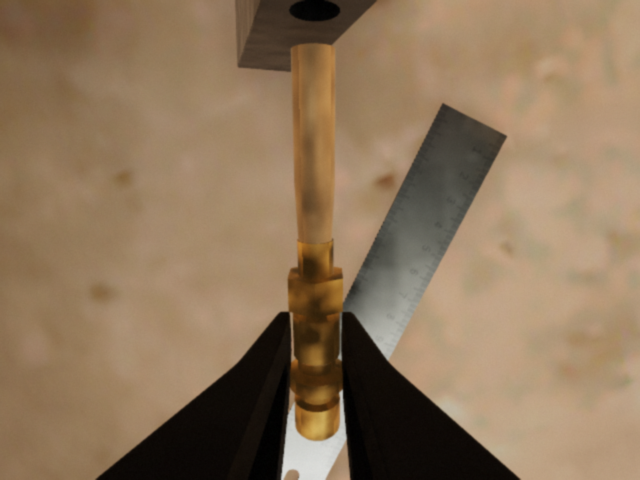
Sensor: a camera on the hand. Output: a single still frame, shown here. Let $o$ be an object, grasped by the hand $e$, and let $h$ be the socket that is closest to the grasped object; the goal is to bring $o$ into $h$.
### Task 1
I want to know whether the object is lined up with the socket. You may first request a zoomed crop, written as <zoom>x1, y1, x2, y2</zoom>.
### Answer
<zoom>200, 0, 440, 240</zoom>
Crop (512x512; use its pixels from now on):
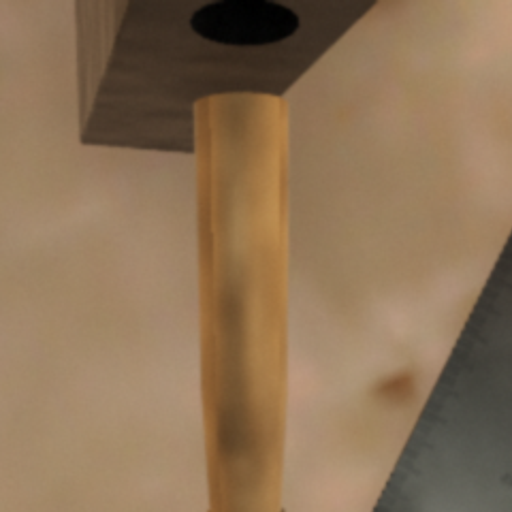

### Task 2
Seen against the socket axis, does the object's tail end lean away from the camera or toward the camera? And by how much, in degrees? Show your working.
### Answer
If it were straight, the object would be seen about 73° from end-on
It's seen about 78° from end-on
Its tail end leans 78 - 73 = 5° away from the camera, so its leading end points toward the camera
Answer: away, 5 degrees

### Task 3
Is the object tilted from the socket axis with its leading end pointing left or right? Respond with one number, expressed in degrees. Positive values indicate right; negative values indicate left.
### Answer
-1

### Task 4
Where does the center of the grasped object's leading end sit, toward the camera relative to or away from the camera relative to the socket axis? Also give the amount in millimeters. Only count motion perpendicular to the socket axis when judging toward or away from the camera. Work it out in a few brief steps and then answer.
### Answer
Leading end at (241, 104), socket at (244, 23)
Gap along the axis ≈ 7.3 mm
Pushed straight in, it lands at (241, 34)
Its miss has a component of 10.9 px away from the camera
Scale that way ≈ 3.83 px/mm
Offset = 10.9 / 3.83 = 2.8 mm
Answer: away, 2.8 mm

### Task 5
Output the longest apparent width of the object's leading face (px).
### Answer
94 px

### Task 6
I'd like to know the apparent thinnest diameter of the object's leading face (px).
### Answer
22 px

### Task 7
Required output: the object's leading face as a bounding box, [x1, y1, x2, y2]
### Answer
[194, 92, 288, 115]

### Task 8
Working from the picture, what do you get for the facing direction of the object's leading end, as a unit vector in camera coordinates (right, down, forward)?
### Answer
[-0.01, -0.97, -0.25]

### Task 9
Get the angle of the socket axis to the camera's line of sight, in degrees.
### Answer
69 degrees

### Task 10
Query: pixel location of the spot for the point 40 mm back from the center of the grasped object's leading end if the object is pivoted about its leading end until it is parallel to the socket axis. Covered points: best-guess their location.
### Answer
(242, 456)
